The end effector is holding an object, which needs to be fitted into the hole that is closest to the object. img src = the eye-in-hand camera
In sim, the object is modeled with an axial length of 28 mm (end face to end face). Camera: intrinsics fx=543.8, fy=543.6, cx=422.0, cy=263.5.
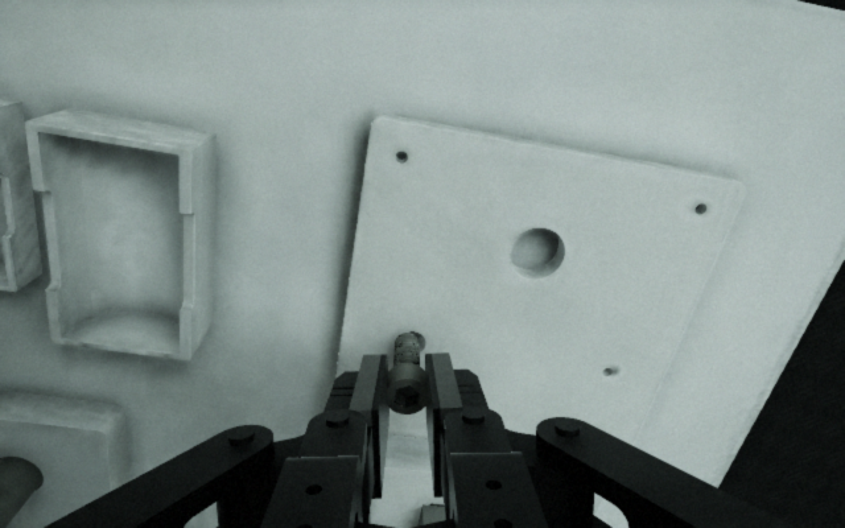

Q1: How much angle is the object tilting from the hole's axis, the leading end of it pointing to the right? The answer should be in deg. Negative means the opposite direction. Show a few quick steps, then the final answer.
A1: Leading end at (406, 343)
20 mm back along its center line: (406, 380)
If it were straight, that would be at (406, 381)
The difference has a component of 0.1 px to the right
At about 3.46 px/mm, that's 0.1 / 3.46 = 0.0 mm
Its tail end leans asin(0.0 / 20) = 0° that way
Answer: 0
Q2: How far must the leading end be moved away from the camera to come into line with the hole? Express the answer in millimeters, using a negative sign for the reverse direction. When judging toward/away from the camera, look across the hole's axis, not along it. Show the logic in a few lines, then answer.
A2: Leading end at (406, 343), hole at (412, 343)
Gap along the axis ≈ 2.6 mm
Pushed straight in, it lands at (406, 338)
Its miss has a component of 4.7 px nearer to the camera
Scale that way ≈ 2.59 px/mm
Offset = 4.7 / 2.59 = 1.8 mm
Answer: 1.8
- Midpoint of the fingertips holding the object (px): (407, 395)
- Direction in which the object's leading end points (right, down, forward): [-0.03, -0.40, 0.92]
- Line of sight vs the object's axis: 32°
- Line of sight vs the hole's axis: 33°
